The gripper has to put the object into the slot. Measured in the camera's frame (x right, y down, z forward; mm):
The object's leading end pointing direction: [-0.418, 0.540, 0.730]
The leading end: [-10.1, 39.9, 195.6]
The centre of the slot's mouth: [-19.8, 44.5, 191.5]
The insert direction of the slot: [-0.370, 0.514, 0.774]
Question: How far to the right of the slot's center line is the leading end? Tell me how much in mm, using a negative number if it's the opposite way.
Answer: +9
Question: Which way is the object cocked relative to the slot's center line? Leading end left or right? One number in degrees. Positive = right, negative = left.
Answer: -3
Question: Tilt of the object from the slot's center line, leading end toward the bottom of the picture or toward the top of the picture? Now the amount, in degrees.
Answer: Down, 3°
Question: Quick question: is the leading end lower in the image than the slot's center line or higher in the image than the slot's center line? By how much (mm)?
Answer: Higher, 6 mm
